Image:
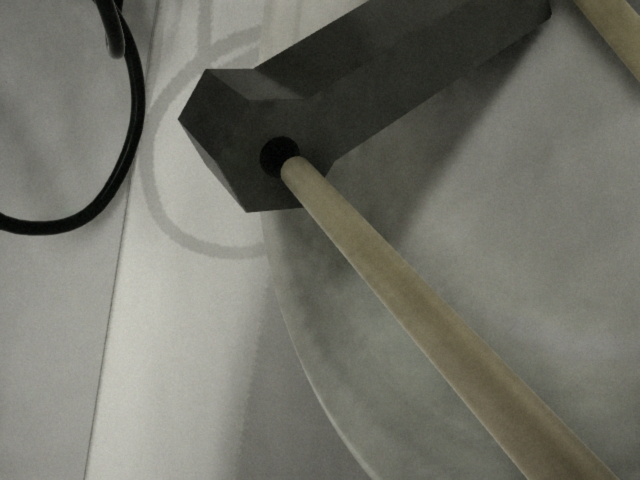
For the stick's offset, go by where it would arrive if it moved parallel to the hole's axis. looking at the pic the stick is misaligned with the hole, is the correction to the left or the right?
to the left
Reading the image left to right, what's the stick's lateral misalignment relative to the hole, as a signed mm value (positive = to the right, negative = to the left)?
+2.3 mm
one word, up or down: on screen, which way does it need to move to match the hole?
up
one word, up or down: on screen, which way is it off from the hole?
down
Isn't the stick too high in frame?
No
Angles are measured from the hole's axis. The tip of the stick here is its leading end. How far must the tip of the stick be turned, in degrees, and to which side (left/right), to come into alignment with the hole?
4 degrees, left
